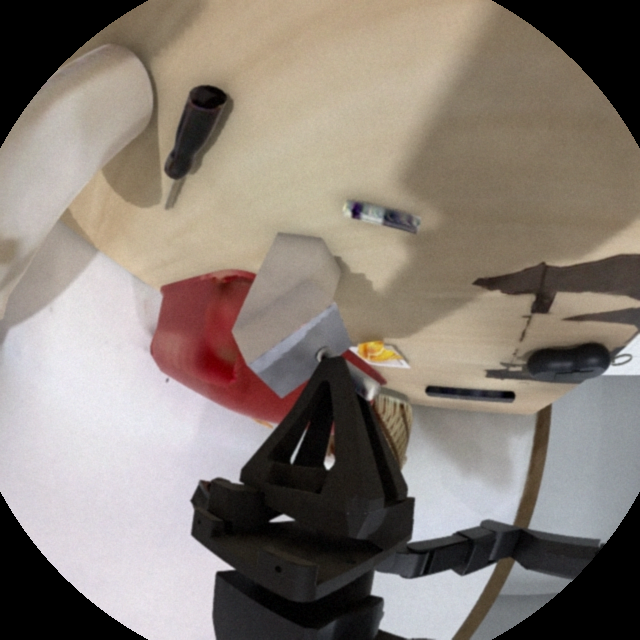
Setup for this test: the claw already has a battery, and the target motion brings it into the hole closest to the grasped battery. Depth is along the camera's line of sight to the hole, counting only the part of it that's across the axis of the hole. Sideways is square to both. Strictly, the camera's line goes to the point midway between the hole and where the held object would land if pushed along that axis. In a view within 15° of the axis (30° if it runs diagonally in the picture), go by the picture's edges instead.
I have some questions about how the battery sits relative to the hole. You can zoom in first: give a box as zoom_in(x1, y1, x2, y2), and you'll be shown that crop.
zoom_in(290, 310, 390, 410)
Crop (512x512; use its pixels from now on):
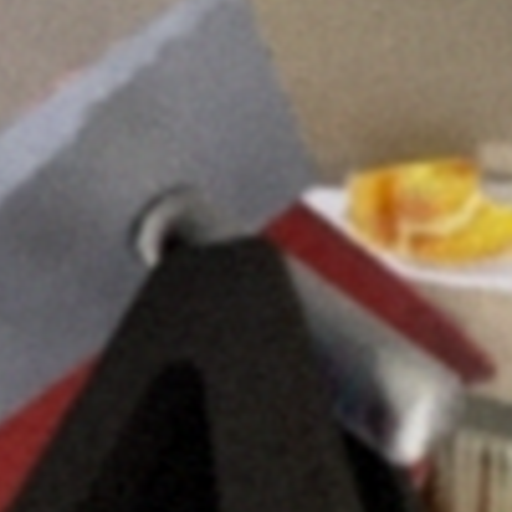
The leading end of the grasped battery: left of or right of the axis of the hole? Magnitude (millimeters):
0 mm
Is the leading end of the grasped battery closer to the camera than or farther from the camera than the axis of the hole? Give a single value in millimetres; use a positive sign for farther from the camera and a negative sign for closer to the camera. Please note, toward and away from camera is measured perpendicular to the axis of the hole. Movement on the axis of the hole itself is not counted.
0
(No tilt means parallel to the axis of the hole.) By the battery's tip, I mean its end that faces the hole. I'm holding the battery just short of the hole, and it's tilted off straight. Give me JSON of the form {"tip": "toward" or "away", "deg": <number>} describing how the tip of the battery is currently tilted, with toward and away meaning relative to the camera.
{"tip": "away", "deg": 6.6}
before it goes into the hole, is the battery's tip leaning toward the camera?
no
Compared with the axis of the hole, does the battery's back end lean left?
No
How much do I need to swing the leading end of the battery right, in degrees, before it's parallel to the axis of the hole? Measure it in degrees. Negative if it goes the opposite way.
7.6
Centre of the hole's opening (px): (168, 225)
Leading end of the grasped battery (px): (169, 224)
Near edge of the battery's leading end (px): (148, 201)
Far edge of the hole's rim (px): (187, 247)
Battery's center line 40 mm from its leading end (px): (401, 401)
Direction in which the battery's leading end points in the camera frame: [-0.55, -0.34, 0.76]
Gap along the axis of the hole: 0 mm
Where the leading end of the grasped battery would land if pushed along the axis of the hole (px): (168, 222)
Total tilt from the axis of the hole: 10.0°
